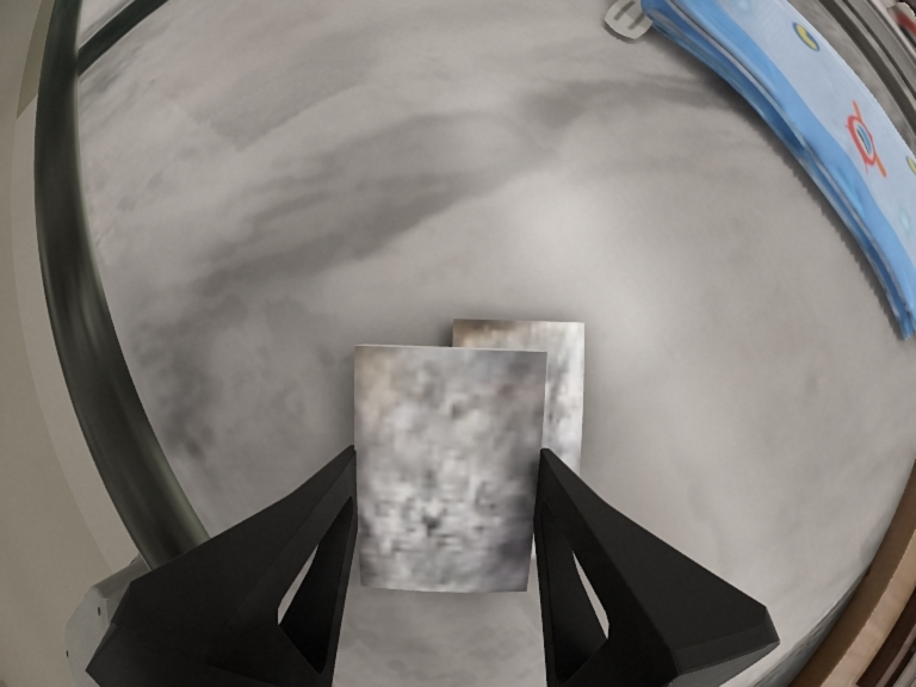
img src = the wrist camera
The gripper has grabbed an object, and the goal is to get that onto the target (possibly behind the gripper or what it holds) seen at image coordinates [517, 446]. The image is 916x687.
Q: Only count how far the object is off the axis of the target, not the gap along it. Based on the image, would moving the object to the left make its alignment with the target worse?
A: Yes

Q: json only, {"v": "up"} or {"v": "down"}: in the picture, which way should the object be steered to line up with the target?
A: {"v": "up"}

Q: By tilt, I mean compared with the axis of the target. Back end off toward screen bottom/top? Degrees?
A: Toward screen bottom, 5°

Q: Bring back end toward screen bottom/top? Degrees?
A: Toward screen top, 5°
